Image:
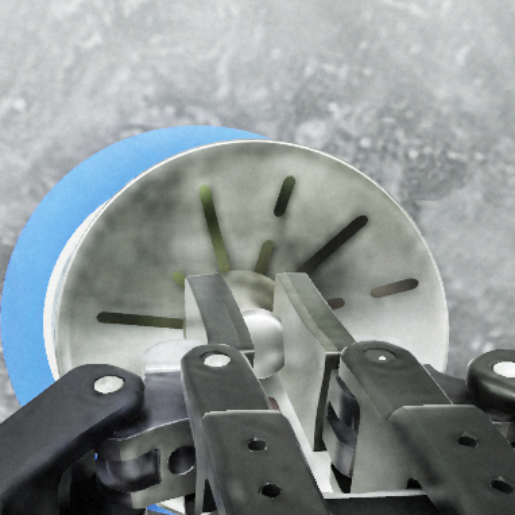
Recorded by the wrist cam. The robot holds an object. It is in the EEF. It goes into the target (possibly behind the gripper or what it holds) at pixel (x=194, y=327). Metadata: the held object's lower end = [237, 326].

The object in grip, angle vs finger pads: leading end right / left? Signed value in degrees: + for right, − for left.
2

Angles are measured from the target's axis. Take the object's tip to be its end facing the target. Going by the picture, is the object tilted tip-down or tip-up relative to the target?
tip-down

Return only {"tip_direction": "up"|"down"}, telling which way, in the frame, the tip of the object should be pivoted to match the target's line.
{"tip_direction": "up"}

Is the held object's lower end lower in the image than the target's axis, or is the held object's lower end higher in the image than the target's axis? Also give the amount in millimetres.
higher, 4.0 mm

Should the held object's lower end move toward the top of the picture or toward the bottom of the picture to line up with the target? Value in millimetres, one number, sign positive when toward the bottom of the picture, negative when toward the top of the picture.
4.0

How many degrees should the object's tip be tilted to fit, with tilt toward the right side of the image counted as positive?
5°

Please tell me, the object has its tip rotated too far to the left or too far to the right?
Too far to the left.

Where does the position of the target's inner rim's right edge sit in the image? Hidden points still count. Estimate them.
[345, 331]

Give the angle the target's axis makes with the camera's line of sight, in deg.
11°

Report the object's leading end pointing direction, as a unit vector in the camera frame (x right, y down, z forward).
[0.02, -0.06, 1.00]

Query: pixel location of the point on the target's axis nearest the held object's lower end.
[195, 341]

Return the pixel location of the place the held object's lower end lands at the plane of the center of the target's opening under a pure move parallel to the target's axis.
[233, 313]

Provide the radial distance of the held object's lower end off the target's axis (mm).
10.8 mm
